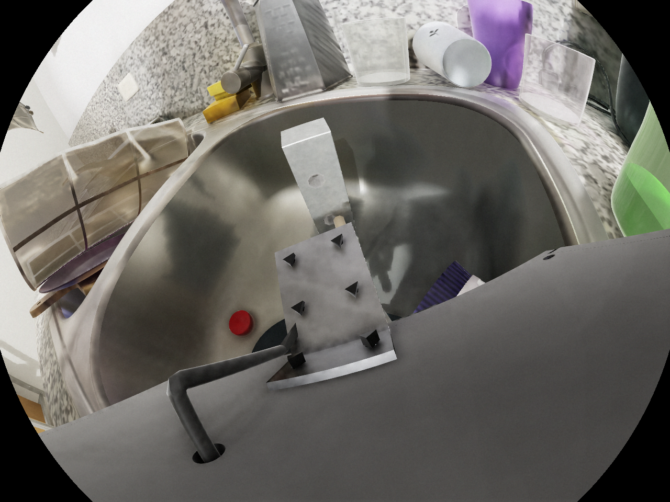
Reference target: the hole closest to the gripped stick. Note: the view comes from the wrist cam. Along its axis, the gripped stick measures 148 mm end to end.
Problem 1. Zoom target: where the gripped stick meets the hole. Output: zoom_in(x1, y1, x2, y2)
zoom_in(290, 170, 390, 270)
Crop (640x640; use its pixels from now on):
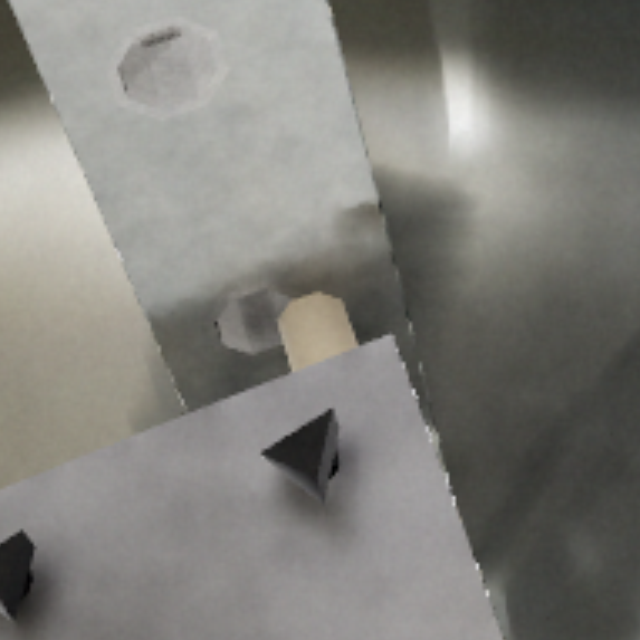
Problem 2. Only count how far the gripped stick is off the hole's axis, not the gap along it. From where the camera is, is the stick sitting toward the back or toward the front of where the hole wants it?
front
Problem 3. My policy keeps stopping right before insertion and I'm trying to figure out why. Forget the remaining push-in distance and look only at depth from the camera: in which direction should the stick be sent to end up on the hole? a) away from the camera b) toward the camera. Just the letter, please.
a
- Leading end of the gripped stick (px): [312, 319]
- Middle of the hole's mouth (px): [258, 322]
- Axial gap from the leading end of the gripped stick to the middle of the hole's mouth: 5 mm
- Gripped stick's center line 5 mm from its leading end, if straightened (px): [319, 342]
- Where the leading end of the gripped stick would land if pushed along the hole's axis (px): [305, 297]
